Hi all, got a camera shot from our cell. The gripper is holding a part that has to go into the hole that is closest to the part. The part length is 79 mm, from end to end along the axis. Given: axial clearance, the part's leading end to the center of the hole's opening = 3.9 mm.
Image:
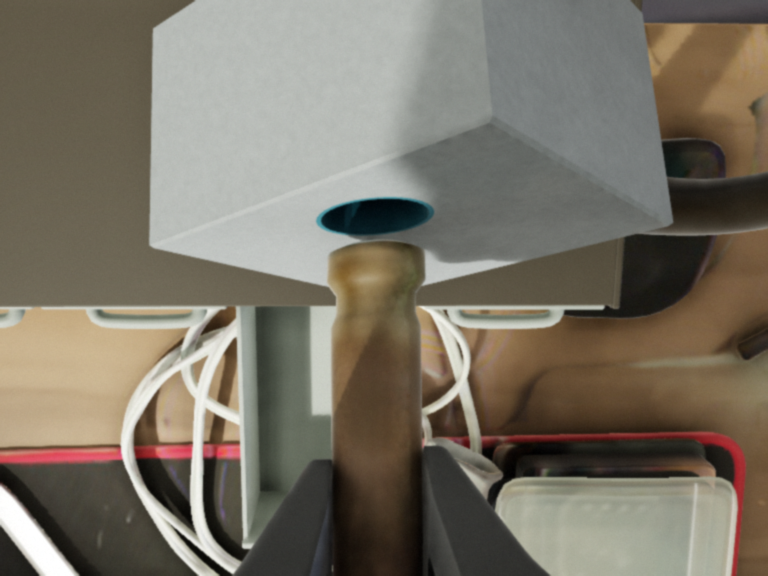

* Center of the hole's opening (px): [374, 217]
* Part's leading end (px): [375, 248]
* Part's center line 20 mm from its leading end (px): [381, 382]
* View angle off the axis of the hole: 71°
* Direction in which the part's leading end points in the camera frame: [-0.04, -0.97, 0.22]
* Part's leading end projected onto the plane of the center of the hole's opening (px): [374, 223]
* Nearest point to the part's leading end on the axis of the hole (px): [376, 242]

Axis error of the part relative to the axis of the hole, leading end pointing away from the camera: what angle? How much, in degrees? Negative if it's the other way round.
-1

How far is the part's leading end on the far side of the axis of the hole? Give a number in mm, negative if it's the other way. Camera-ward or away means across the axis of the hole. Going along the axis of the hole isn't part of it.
2.9

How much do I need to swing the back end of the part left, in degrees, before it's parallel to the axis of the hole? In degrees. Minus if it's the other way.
-1
